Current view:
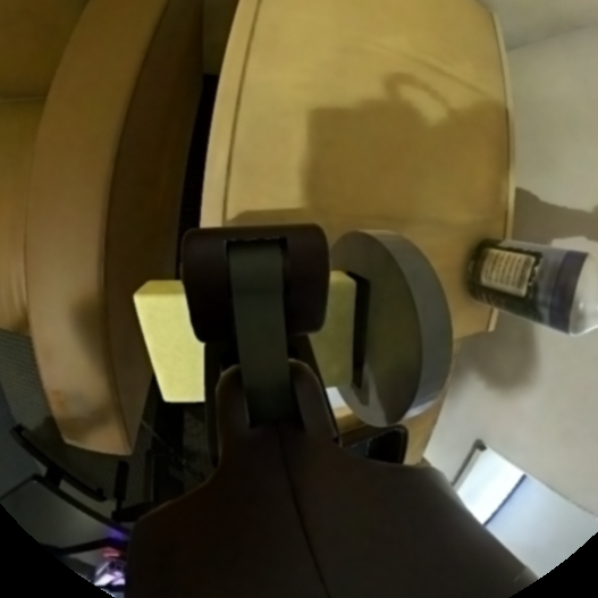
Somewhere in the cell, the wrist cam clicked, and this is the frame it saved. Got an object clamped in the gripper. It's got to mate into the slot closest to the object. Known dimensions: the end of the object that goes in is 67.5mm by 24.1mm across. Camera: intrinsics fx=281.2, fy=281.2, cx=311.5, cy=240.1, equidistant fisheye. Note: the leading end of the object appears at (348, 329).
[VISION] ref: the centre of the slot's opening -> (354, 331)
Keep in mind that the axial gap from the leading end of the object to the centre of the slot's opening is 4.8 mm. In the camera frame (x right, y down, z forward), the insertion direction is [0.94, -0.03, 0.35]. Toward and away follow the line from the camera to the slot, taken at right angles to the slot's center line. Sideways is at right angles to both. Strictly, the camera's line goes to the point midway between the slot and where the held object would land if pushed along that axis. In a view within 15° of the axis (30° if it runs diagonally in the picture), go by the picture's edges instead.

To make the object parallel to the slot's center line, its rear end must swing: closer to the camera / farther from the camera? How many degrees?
closer, 6°
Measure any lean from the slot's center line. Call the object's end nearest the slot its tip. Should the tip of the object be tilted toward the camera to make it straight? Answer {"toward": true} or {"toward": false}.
{"toward": false}
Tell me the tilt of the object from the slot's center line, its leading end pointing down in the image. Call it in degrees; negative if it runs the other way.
+1
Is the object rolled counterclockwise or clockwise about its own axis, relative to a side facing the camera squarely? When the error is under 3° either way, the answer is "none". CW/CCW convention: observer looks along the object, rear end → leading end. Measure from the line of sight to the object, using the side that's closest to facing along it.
clockwise
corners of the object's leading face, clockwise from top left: (342, 270), (358, 281), (353, 384), (340, 365)
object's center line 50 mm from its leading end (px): (263, 339)
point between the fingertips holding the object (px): (251, 326)
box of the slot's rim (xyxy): [341, 269, 370, 391]
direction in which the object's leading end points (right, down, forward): [0.97, -0.05, 0.25]
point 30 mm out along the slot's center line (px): (307, 339)
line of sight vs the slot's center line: 63°
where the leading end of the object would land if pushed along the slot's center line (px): (355, 327)
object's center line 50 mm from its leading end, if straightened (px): (264, 341)
